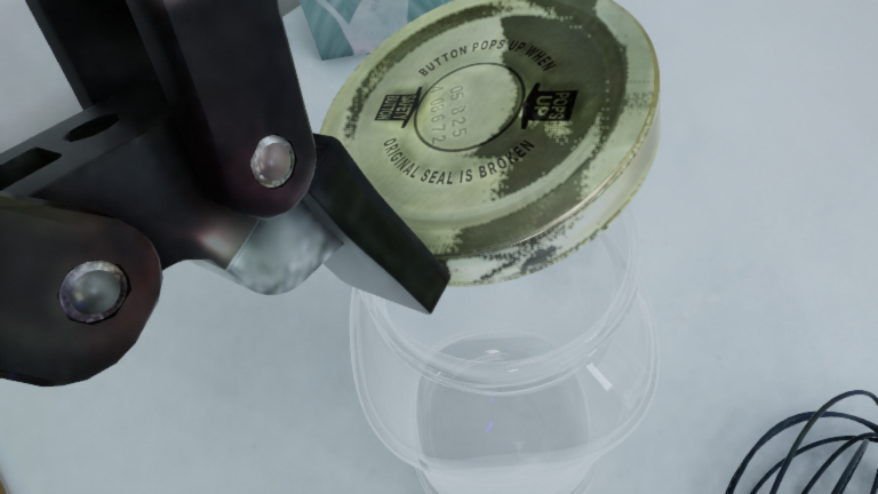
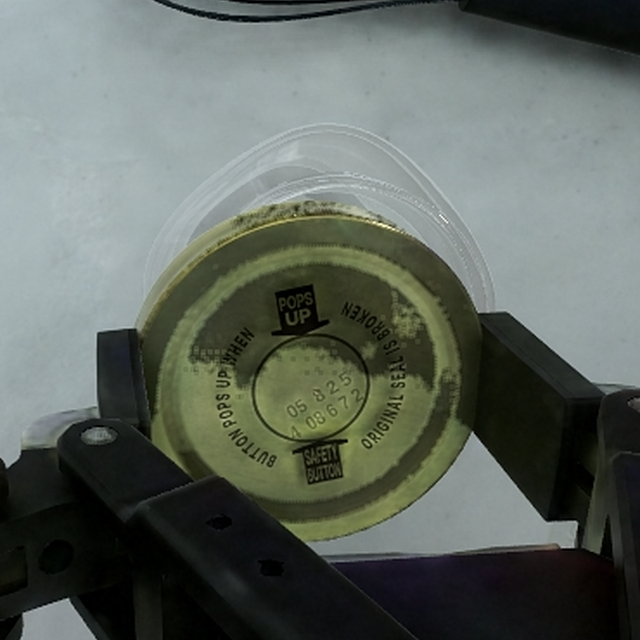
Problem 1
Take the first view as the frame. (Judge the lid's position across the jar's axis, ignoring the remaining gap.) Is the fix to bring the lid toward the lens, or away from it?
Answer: Toward the lens, 12.9 mm.
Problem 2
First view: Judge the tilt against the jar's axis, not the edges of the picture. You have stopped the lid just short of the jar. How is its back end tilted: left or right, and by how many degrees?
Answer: Left, 14.5°
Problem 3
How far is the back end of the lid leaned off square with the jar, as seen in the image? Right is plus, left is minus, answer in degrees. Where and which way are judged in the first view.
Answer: -14.5°
